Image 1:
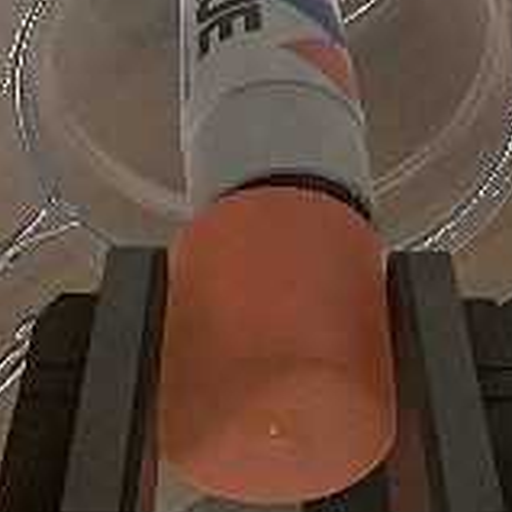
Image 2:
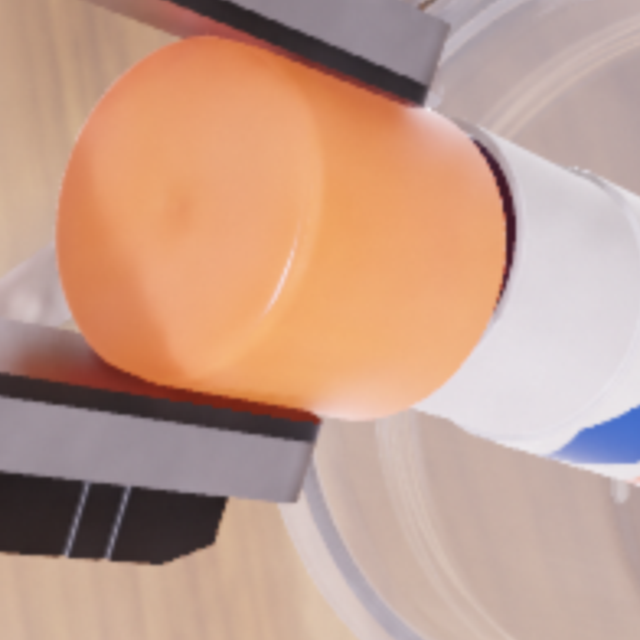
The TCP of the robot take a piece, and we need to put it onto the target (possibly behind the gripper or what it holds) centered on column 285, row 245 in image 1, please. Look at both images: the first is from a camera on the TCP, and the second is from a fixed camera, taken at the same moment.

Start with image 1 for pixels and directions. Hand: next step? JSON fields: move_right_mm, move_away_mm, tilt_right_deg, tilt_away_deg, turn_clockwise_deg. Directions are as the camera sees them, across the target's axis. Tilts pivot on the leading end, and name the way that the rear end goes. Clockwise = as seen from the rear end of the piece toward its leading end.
{"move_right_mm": 1.6, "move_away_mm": 0.1, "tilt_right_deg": 4, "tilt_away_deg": -4, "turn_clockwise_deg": 0}
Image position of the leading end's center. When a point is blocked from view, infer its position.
(275, 266)
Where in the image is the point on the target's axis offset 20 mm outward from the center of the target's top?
(299, 361)
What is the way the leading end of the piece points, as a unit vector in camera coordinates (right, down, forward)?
[-0.05, -0.56, 0.83]
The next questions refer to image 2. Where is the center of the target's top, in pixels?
(401, 253)
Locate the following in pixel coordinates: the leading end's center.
(368, 259)
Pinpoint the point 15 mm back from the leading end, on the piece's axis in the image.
(255, 228)
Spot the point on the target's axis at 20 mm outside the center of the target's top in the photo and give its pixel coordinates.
(245, 191)
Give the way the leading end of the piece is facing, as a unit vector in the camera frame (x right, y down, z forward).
[0.68, 0.16, 0.72]
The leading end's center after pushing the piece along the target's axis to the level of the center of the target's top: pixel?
(396, 270)
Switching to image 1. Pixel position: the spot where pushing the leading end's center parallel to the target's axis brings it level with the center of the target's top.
(273, 246)
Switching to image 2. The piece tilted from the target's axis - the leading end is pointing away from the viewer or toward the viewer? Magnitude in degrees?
5° away
